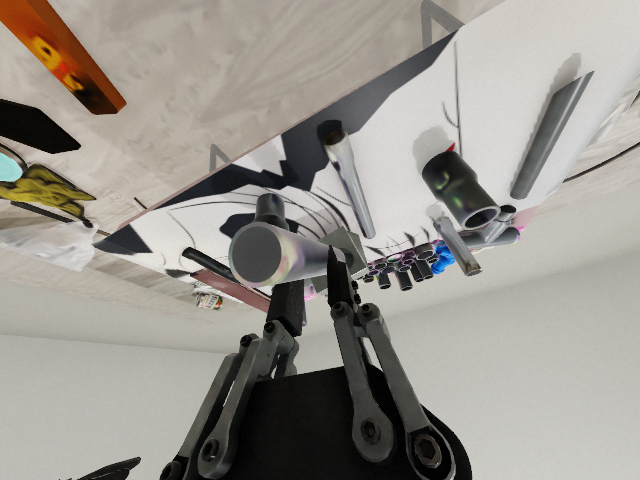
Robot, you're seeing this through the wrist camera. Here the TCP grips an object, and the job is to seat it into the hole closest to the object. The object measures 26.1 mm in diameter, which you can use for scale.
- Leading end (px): [333, 260]
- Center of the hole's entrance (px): [341, 259]
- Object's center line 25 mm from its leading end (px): [327, 259]
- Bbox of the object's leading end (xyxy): [321, 248, 345, 272]
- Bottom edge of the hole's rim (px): [342, 271]
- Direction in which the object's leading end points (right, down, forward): [0.27, 0.11, 0.96]
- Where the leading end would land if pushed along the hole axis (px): [343, 266]

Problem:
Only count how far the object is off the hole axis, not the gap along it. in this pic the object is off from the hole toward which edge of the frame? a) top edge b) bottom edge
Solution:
b

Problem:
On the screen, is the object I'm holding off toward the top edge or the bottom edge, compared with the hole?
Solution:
bottom

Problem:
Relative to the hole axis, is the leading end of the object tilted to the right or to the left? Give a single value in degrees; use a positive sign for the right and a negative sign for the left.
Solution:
-2

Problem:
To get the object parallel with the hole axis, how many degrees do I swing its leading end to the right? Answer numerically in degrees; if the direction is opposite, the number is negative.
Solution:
2

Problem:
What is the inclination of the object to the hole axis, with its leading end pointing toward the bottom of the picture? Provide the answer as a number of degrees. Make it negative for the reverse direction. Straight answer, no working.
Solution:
-9

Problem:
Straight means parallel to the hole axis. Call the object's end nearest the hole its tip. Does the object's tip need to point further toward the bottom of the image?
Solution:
Yes
